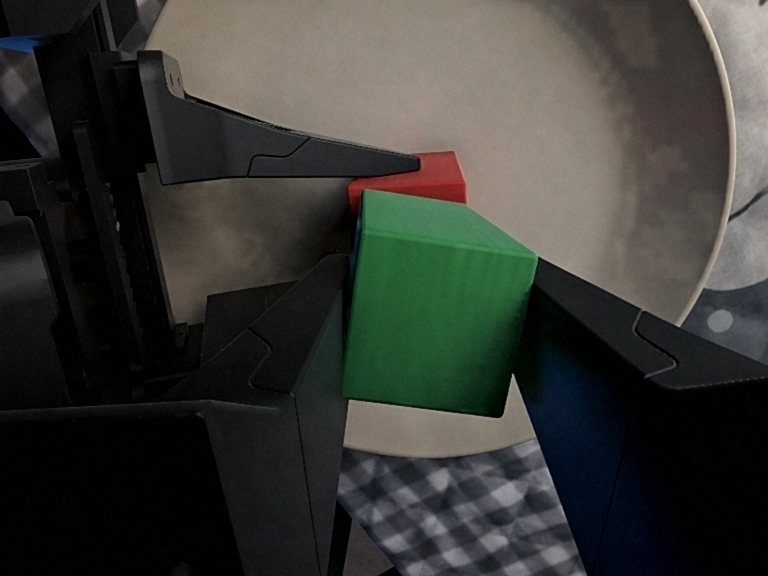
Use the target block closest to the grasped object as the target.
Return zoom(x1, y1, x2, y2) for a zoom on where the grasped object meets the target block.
zoom(240, 150, 580, 490)
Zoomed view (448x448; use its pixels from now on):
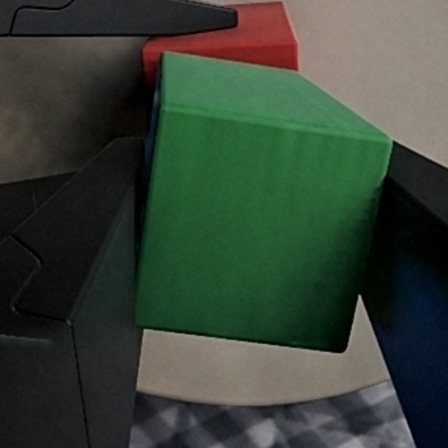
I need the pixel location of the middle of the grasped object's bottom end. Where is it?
[218, 129]
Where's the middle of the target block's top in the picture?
[222, 121]
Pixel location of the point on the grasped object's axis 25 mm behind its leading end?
[228, 156]
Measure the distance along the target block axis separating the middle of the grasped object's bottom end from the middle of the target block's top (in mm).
3.8
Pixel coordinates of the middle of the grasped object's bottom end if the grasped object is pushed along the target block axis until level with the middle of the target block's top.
[219, 124]
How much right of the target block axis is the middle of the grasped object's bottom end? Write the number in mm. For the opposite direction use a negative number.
-0.5
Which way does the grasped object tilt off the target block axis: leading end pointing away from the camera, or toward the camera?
Away
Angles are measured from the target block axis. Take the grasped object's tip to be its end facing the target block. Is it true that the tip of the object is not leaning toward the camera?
Yes
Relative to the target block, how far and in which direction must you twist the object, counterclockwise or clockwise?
Twist it 13° counterclockwise.
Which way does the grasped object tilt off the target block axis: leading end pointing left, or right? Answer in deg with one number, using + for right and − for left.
-5
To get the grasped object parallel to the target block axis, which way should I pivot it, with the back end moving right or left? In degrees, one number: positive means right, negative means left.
-5
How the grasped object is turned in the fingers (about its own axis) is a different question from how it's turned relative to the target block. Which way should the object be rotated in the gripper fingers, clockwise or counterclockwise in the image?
Counterclockwise
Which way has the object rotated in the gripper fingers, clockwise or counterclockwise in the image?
Clockwise
